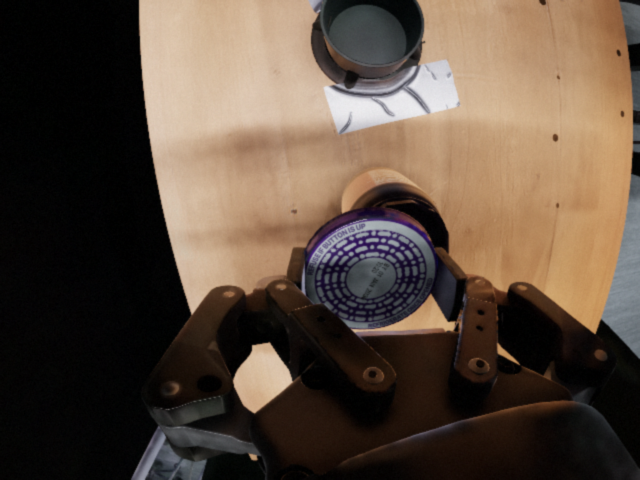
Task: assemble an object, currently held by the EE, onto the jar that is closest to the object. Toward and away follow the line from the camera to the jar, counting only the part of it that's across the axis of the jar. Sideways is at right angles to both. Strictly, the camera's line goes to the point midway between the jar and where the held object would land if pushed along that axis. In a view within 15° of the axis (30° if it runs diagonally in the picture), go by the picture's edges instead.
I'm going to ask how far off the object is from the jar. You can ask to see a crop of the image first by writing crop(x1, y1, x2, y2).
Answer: crop(190, 30, 530, 370)
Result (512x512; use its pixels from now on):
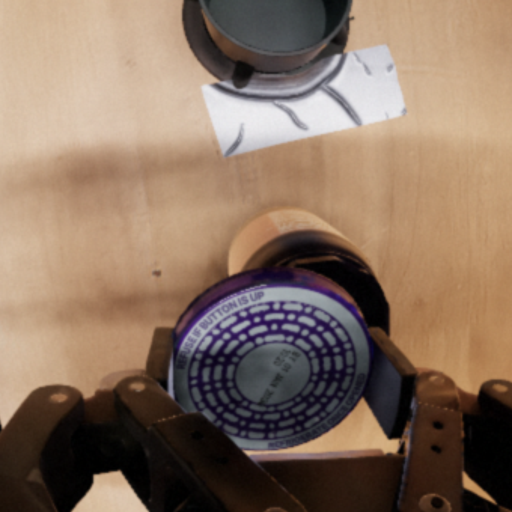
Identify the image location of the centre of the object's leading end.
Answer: (269, 360)
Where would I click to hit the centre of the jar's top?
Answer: (321, 332)
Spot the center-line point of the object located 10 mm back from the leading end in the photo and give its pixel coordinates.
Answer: (274, 378)
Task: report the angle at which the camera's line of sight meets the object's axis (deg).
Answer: 35
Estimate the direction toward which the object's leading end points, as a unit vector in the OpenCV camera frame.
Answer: [-0.01, -0.48, 0.88]
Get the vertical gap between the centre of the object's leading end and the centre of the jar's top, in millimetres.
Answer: 35
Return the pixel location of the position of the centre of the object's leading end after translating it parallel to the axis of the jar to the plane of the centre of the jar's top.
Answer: (261, 322)
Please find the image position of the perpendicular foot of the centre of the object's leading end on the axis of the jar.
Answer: (341, 370)
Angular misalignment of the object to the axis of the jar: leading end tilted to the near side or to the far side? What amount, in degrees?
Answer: 9° to the near side
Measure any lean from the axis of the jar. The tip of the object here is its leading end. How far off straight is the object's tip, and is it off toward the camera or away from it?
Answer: 9°, toward the camera
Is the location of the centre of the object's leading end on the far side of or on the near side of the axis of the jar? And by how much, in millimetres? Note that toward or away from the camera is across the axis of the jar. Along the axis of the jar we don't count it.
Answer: 13 mm to the near side
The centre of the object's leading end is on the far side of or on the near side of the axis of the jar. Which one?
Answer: near side
